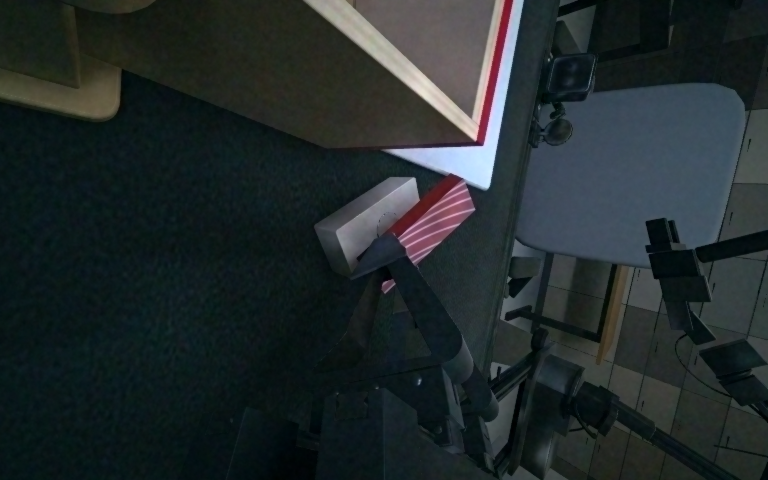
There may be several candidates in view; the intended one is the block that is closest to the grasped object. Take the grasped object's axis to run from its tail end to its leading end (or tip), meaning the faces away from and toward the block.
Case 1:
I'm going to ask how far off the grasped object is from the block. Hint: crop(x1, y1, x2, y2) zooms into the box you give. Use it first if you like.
crop(300, 150, 530, 380)
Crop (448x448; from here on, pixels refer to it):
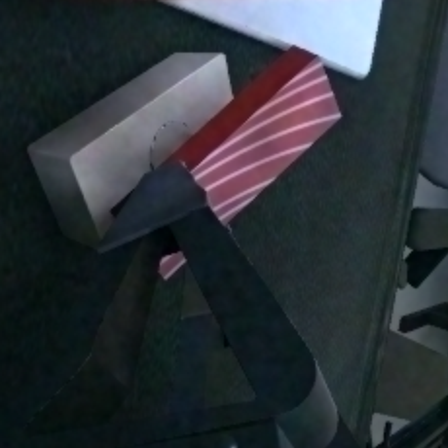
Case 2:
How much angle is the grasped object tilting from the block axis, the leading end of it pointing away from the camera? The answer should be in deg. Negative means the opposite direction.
9
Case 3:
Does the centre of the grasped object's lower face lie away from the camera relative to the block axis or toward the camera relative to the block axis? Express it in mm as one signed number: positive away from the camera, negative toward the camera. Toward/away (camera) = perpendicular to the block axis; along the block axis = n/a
3.1
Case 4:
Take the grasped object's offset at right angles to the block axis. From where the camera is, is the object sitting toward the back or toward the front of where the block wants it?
back
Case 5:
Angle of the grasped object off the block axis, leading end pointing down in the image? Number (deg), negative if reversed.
-14
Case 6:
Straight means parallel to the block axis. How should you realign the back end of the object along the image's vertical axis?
Tilt it up
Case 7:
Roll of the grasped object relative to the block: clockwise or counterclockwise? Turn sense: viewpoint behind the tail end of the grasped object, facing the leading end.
Counterclockwise
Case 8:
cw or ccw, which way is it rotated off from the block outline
ccw
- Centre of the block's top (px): [171, 149]
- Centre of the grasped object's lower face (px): [221, 152]
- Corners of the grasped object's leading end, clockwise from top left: [108, 210], [294, 42], [317, 103], [149, 260]
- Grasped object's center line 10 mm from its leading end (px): [242, 164]
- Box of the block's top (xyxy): [67, 51, 246, 260]
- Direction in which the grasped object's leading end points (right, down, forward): [-0.52, -0.38, 0.76]
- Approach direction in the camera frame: [-0.70, -0.16, 0.69]
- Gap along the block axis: 17.7 mm
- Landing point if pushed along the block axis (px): [179, 145]
